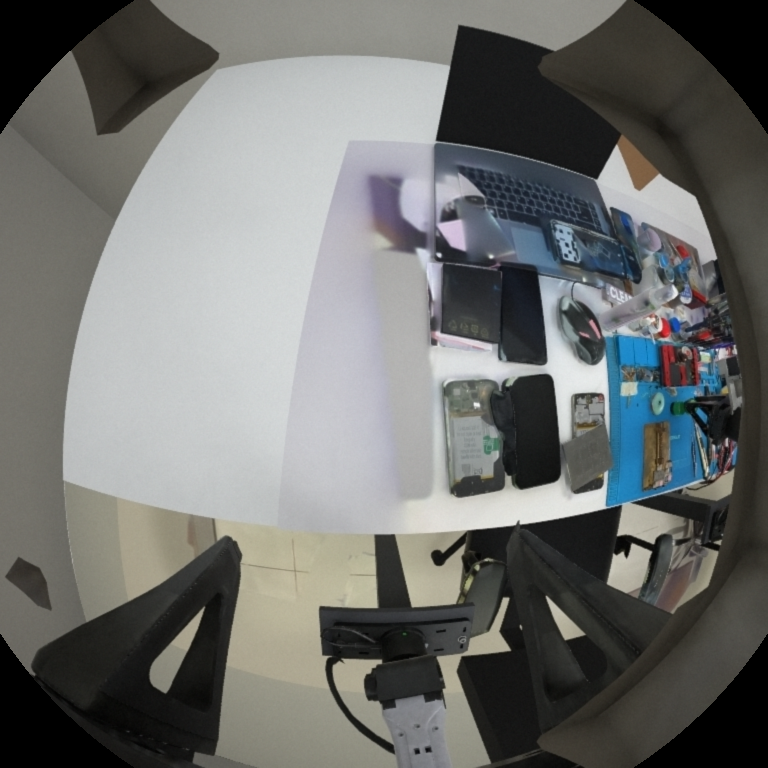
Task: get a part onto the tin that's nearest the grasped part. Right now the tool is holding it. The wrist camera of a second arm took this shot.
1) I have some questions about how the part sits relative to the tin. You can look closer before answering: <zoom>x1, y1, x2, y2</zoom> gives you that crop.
<zoom>640, 360, 740, 460</zoom>
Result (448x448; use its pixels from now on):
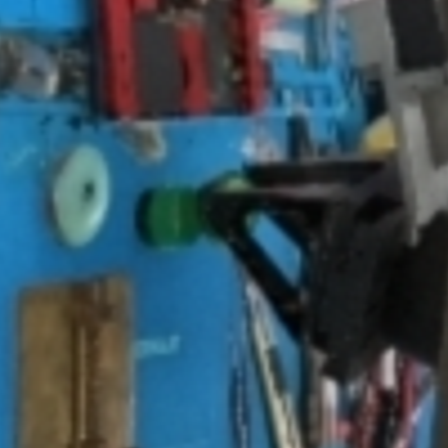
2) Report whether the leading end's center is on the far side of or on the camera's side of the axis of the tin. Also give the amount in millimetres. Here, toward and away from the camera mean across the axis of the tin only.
Can't tell exactly from this view: probably between 1 mm to the far side and 17 mm to the far side. A closer look or another angle would help.
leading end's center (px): (215, 214)
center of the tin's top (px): (188, 215)
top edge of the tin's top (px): (187, 184)
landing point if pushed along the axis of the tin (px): (199, 216)
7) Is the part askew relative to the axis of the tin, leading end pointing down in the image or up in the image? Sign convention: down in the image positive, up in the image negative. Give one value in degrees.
+16
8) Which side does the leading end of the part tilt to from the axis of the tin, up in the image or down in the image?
down
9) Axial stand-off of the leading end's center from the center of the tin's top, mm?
Hard to tell at this size: probably 0 to 64 mm. A closer look would help.
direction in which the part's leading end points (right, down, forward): [0.04, 0.38, 0.92]
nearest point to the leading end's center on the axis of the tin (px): (205, 214)
